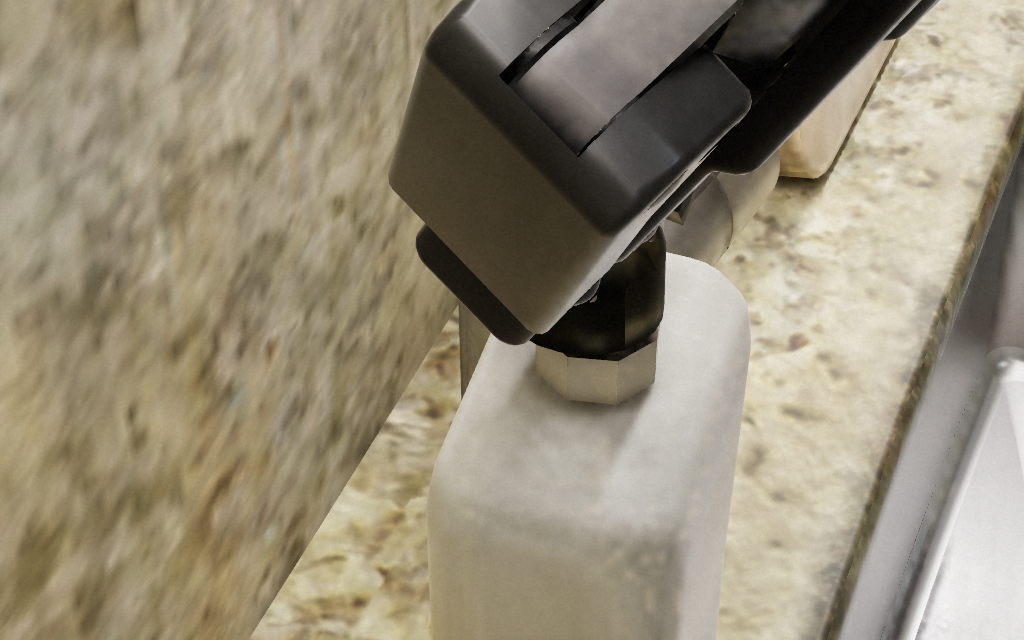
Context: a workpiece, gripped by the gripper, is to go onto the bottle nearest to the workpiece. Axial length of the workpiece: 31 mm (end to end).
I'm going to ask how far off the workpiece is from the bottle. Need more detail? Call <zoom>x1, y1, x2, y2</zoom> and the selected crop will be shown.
<zoom>400, 200, 670, 470</zoom>
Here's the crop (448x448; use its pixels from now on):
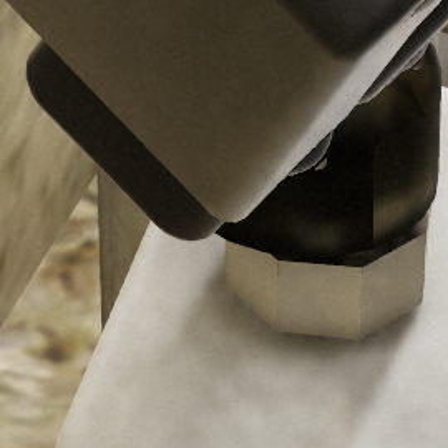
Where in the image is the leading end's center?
(298, 172)
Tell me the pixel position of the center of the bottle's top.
(329, 195)
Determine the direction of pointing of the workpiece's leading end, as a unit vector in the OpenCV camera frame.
[0.02, 0.75, 0.66]
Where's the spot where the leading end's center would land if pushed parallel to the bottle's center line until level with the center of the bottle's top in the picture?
(298, 187)
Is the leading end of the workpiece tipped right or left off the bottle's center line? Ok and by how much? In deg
Right, 1°
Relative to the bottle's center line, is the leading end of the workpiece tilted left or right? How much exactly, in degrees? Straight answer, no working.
Right, 1°
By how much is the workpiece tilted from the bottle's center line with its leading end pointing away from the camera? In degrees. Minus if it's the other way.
-1
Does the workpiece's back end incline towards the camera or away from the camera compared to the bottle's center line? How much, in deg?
Away, 1°
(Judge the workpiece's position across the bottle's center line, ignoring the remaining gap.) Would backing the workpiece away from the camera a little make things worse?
Yes
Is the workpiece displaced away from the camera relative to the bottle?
Yes
